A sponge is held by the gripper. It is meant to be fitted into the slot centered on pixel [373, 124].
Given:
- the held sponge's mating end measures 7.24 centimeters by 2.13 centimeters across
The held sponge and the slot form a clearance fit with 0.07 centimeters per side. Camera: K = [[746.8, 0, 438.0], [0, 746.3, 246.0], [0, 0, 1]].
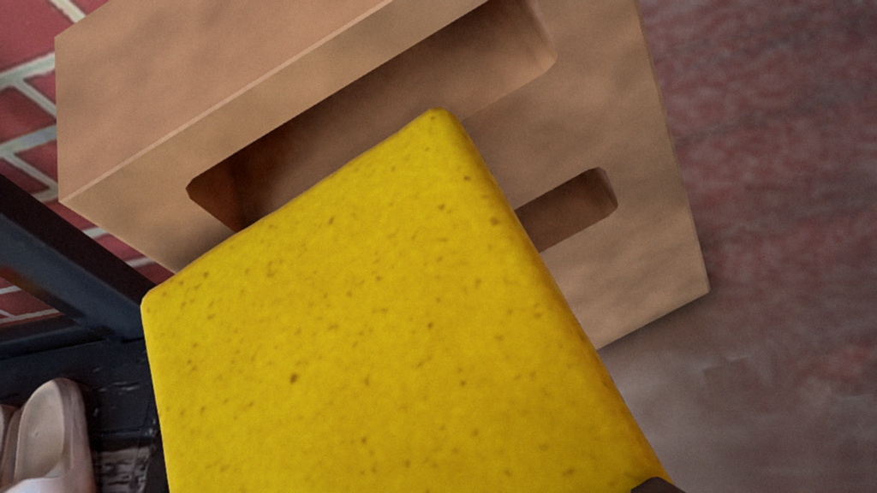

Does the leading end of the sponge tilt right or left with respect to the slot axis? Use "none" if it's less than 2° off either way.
Left
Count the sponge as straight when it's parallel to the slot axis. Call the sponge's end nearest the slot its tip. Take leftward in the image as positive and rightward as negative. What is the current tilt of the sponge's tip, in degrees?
3°
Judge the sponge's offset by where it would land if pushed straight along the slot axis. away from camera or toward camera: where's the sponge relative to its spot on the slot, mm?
away from camera, 15.5 mm
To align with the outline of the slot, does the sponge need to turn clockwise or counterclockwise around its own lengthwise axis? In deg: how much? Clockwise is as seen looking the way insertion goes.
Clockwise, 1°
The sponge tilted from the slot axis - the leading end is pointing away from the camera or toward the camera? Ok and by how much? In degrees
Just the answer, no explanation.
0°
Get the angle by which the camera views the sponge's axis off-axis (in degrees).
49°
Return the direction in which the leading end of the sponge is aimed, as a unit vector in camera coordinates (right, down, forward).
[-0.36, -0.73, 0.58]
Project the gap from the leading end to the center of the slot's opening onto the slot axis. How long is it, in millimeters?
4.9 mm
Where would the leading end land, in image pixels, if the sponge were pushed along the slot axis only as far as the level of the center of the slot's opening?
(304, 203)
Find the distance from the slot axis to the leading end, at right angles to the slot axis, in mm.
23.7 mm
